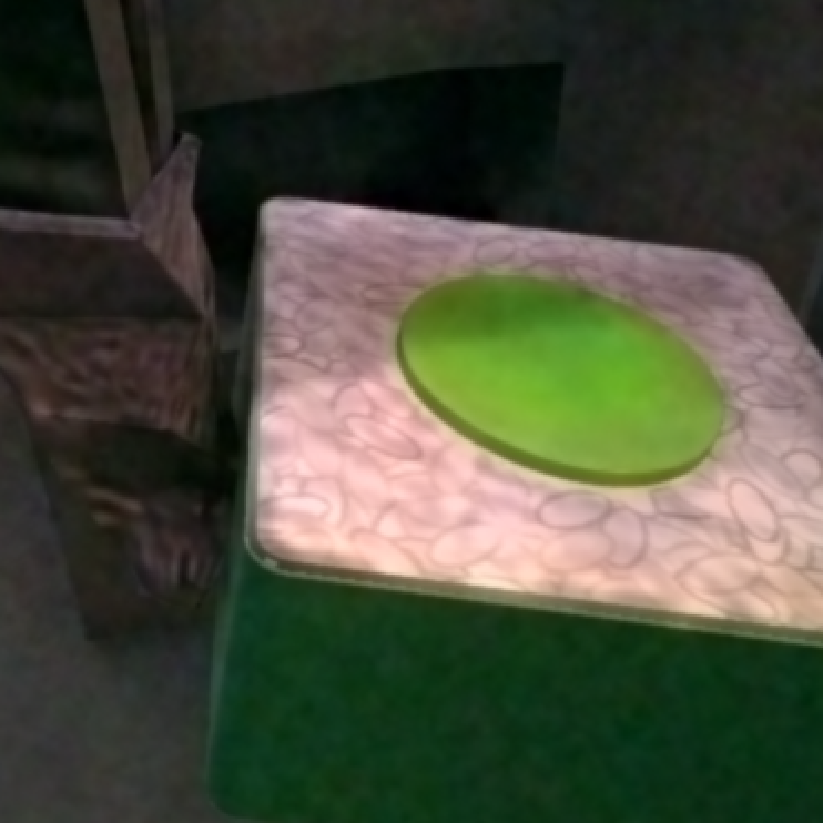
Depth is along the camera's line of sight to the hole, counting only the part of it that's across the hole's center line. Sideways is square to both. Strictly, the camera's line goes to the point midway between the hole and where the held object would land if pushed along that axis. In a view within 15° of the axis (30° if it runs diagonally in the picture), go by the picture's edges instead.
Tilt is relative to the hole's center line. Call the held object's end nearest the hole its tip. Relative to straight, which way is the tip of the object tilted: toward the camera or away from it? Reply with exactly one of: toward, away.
away
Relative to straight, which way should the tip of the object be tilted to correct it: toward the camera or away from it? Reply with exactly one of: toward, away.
toward
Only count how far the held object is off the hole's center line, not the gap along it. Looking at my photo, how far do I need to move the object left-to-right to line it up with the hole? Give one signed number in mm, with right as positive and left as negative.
-7 mm
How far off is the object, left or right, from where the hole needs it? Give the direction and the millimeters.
7 mm right
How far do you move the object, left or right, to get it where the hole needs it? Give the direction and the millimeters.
7 mm left
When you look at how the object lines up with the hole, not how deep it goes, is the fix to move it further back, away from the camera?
No
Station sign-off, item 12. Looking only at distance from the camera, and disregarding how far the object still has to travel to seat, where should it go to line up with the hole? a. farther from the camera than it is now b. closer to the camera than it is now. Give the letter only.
b
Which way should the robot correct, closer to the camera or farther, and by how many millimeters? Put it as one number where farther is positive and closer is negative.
-6 mm
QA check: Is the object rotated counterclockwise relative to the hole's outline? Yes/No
No
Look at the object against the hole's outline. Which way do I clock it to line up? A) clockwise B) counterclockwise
B
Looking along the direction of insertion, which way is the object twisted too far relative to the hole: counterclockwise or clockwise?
clockwise
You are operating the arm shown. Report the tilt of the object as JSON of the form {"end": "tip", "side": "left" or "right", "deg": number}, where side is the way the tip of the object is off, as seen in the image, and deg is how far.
{"end": "tip", "side": "right", "deg": 8}
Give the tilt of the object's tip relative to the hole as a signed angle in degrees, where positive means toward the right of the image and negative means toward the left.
+8°
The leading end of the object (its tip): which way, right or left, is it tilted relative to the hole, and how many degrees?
Right, 8°
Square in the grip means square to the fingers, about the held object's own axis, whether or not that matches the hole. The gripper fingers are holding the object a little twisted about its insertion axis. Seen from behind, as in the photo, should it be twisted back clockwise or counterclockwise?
Counterclockwise
